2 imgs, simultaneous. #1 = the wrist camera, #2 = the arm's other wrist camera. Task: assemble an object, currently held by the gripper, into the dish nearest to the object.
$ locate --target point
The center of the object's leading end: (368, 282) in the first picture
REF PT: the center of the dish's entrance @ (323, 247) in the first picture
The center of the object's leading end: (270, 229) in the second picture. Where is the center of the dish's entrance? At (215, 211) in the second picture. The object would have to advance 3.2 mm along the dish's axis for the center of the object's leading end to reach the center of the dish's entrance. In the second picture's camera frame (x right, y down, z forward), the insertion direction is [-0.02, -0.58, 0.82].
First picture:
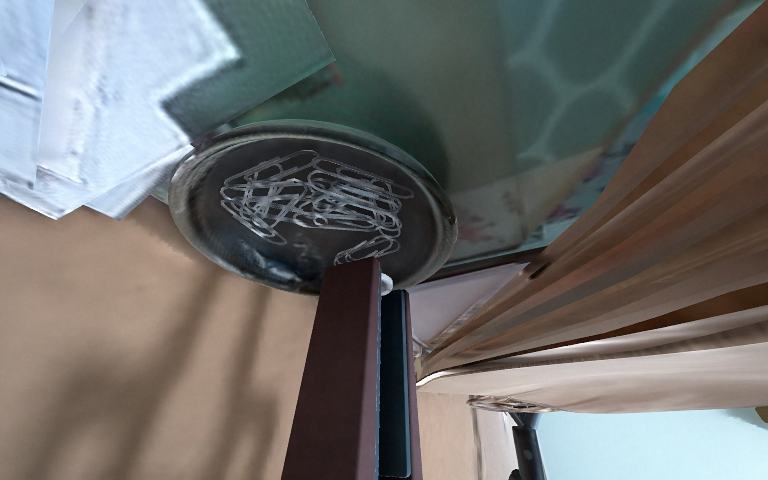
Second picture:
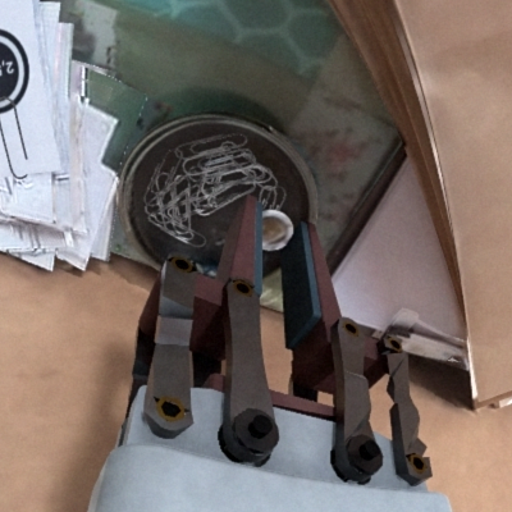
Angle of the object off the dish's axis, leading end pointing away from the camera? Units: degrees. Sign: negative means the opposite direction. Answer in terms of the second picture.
0.9

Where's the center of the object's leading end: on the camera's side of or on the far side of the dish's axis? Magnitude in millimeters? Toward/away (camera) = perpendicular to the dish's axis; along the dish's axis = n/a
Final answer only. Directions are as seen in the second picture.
5.1 mm to the far side

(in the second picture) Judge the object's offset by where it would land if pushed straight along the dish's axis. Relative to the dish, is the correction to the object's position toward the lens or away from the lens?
Toward the lens

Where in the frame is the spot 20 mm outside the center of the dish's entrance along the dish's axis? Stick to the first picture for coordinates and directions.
(314, 302)

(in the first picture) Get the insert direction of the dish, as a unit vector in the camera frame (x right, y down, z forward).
[0.01, -0.82, 0.57]

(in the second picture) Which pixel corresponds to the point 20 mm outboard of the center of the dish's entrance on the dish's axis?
(211, 237)

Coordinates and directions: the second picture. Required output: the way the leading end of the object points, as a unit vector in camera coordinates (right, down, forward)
[-0.02, -0.56, 0.83]

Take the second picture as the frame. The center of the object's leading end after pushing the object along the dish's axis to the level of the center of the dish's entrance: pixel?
(270, 225)

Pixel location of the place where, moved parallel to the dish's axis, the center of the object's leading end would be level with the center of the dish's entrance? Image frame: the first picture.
(368, 275)
